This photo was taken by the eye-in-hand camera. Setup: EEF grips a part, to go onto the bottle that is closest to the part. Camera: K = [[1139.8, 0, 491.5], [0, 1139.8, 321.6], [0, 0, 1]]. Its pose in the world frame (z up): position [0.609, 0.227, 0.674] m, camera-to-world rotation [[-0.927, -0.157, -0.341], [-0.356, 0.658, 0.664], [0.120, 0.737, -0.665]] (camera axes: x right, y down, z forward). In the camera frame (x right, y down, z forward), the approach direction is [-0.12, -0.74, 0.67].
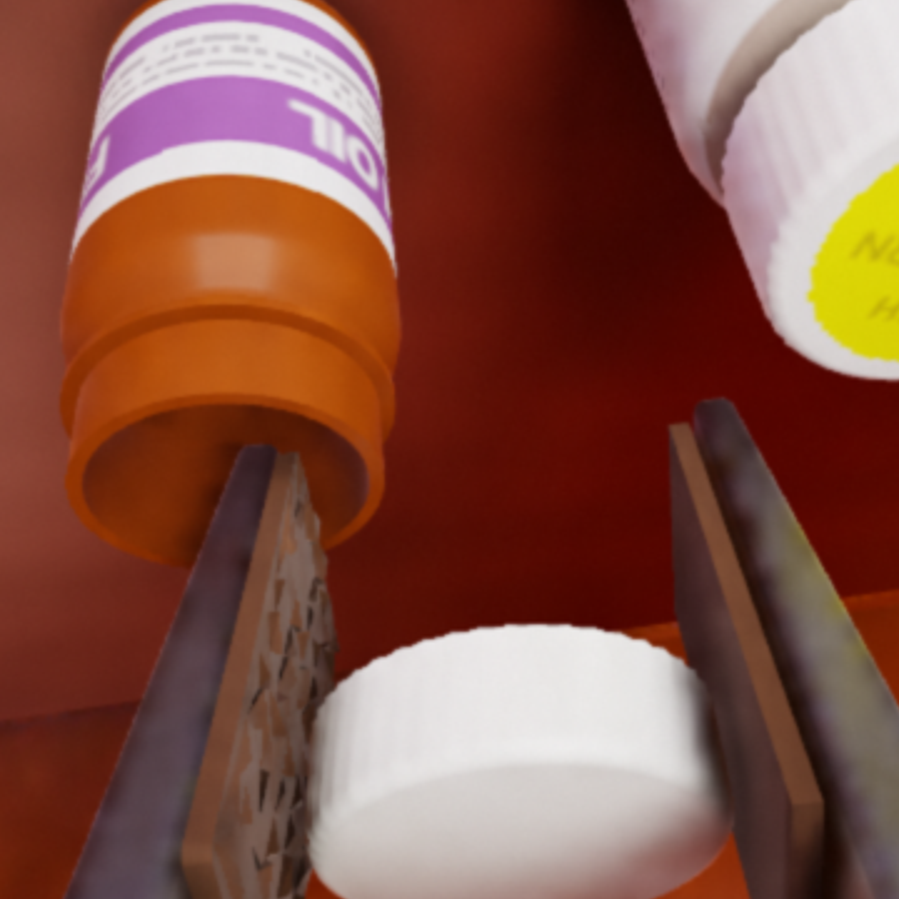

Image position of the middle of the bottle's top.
(229, 490)
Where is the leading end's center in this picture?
(513, 734)
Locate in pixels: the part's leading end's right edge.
(710, 727)
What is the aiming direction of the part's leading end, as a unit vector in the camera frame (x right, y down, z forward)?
[-0.06, -0.68, 0.73]
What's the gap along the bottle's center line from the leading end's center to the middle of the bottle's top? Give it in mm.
25.1 mm
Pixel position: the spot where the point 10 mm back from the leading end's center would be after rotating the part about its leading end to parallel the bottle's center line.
(528, 848)
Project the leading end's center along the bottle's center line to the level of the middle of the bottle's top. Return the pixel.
(481, 504)
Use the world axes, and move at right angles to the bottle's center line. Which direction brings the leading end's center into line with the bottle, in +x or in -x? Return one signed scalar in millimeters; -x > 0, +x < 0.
-26.3
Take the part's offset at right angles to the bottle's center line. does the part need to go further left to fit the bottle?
yes
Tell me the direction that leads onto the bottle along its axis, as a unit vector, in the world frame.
[0.00, 0.00, -1.00]
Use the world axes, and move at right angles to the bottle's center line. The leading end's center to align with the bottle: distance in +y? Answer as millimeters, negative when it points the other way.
2.4
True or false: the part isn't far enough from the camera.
False
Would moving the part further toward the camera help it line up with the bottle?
Yes
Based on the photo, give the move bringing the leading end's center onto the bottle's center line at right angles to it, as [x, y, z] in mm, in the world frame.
[26.3, 2.4, 0.0]
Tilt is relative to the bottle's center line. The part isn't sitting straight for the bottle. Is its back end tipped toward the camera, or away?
Toward
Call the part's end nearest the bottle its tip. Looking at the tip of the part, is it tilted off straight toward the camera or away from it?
Away
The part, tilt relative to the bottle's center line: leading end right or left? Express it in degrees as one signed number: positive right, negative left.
4
